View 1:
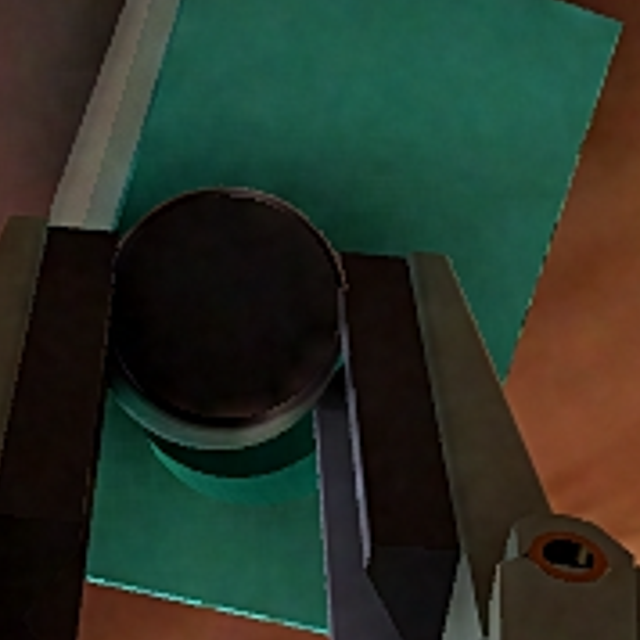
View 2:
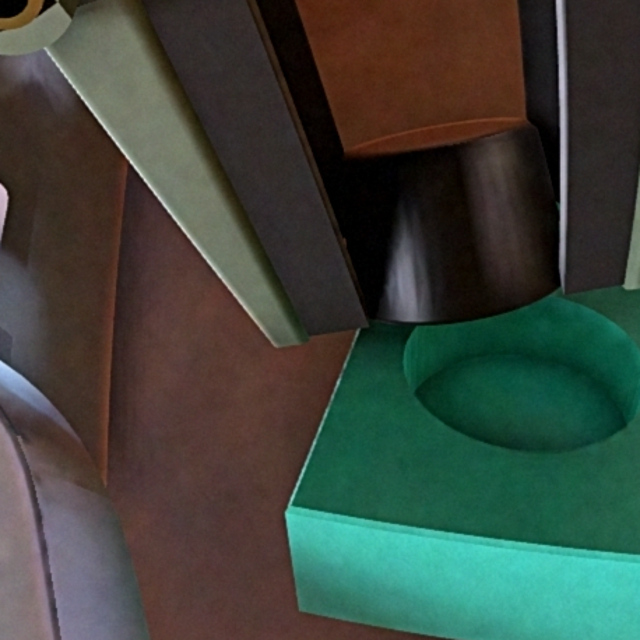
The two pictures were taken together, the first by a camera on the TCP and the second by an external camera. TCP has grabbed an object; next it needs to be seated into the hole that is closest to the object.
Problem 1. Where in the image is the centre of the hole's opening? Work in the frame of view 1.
[266, 377]
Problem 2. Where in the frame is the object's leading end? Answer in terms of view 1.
[217, 322]
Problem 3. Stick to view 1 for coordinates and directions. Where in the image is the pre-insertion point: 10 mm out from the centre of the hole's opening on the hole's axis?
[287, 396]
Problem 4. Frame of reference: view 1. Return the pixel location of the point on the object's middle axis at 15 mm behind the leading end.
[224, 309]
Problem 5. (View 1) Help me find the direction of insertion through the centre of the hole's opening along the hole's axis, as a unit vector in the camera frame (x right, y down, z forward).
[-0.23, -0.16, 0.96]
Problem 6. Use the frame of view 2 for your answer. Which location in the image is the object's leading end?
[461, 283]
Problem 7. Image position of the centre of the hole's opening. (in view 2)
[527, 361]
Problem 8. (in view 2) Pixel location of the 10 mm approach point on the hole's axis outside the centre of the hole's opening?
[536, 297]
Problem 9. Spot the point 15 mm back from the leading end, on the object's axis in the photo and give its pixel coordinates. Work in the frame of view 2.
[441, 170]
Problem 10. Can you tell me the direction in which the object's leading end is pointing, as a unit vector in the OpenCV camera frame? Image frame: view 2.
[0.21, 0.93, 0.29]
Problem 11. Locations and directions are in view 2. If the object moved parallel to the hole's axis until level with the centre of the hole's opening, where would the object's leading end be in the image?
[458, 326]
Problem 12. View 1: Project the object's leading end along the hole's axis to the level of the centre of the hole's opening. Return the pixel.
[204, 311]
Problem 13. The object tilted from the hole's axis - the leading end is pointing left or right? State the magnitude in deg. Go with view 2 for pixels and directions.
right, 13 degrees
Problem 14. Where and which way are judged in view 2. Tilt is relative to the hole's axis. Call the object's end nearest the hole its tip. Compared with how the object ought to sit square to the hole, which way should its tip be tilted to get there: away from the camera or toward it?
Away from the camera
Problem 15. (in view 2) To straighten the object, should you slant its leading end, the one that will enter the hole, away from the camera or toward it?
away
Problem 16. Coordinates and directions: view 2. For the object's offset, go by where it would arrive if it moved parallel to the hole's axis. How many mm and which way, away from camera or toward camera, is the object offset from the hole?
5.9 mm away from the camera.
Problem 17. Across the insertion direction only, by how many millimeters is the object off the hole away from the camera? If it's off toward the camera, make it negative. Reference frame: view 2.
+5.9 mm
